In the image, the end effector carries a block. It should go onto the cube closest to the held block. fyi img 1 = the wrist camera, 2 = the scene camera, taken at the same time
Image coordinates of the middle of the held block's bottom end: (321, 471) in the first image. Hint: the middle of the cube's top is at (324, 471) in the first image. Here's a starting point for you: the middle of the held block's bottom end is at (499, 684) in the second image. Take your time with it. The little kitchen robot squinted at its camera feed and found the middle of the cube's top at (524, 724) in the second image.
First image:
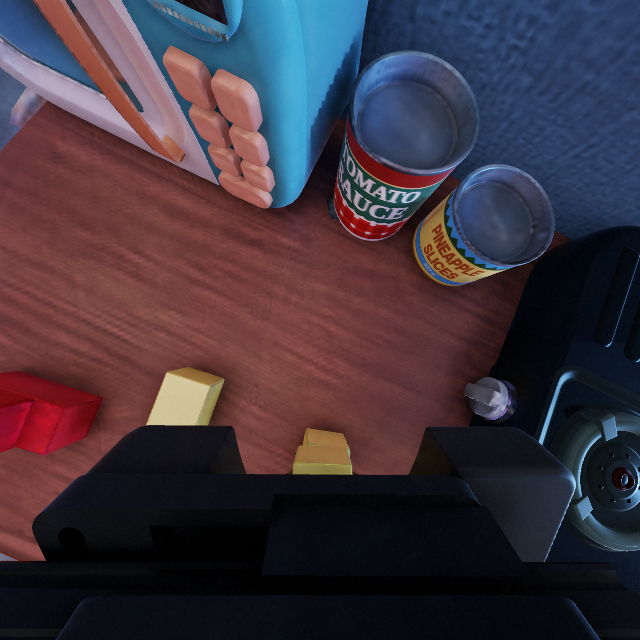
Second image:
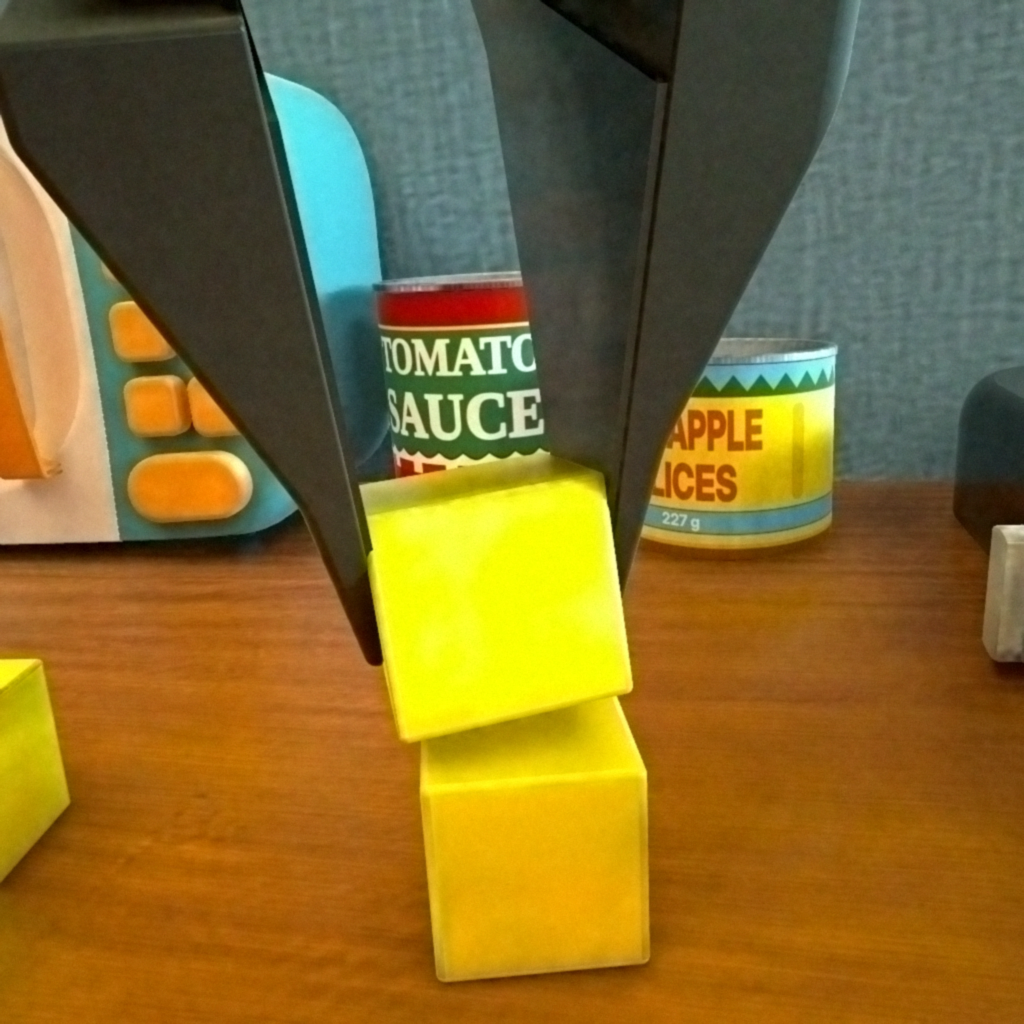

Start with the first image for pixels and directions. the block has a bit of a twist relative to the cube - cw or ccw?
ccw
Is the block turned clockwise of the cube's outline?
No.
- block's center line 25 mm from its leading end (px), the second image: (471, 510)
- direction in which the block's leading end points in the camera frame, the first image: [0.00, 0.19, 0.98]
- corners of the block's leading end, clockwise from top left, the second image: (382, 675), (577, 633), (636, 693), (401, 747)
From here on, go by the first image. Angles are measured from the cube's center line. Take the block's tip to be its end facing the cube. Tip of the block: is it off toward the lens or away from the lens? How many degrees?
Away from the lens, 7°
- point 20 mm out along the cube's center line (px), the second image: (516, 589)
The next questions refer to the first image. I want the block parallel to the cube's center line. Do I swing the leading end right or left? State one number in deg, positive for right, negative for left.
-3
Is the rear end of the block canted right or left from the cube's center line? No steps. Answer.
left
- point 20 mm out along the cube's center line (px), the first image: (328, 490)
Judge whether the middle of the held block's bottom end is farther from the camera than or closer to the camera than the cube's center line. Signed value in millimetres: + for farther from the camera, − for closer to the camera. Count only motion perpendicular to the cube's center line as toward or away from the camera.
-3.1
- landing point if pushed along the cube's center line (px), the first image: (320, 466)
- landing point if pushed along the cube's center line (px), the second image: (501, 719)
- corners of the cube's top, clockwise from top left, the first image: (306, 443), (351, 450), (343, 499), (297, 492)
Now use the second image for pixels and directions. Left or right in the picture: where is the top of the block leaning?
Left
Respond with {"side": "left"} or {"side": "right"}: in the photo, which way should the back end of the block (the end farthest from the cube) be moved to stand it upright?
{"side": "right"}
